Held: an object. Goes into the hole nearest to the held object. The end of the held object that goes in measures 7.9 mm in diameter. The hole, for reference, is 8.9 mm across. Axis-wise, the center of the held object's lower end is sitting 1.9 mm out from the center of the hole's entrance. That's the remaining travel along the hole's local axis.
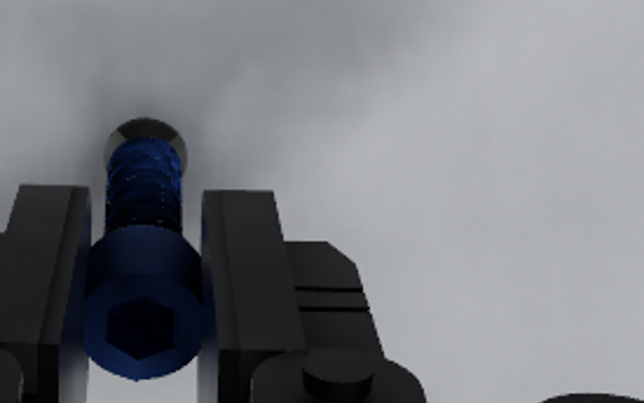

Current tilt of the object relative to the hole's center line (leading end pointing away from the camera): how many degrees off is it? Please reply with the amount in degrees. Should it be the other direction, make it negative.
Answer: -9
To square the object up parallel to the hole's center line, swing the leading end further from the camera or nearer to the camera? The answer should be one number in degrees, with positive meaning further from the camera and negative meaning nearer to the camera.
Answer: 9
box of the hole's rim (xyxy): [104, 119, 186, 195]
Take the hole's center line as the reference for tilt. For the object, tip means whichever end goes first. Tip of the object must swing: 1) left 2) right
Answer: 2
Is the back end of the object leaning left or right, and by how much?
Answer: Right, 2°
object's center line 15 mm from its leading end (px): (143, 246)
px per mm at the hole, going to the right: 9.1
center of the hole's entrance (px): (145, 157)
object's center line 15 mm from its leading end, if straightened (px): (139, 225)
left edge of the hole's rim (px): (104, 154)
